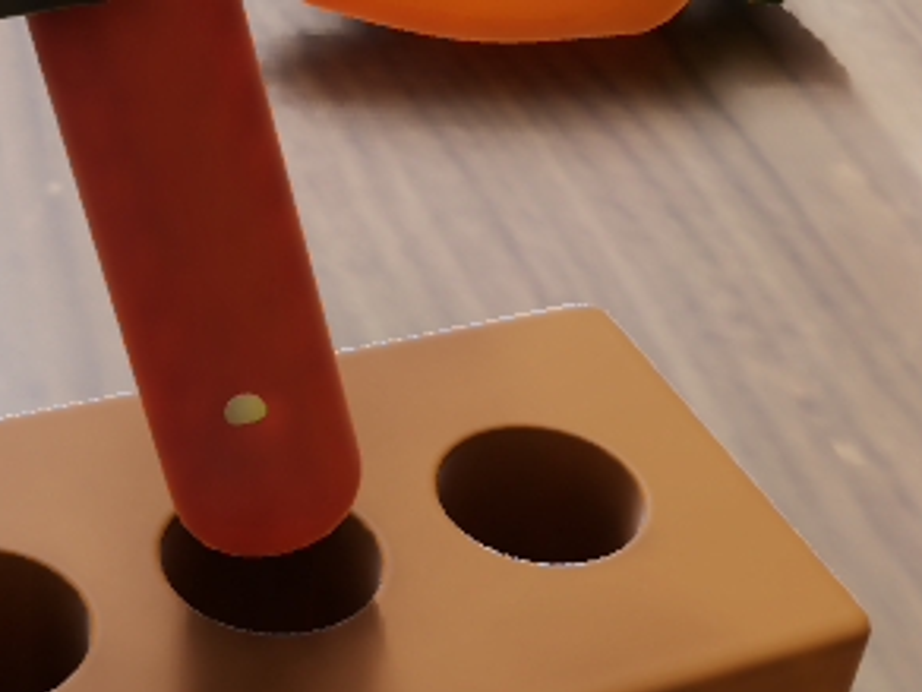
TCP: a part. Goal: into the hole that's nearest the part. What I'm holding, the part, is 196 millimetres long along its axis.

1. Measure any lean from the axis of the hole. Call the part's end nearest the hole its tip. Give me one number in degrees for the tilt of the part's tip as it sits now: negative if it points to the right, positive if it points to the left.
-14.7°
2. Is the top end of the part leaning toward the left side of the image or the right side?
Left side
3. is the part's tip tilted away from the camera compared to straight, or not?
yes
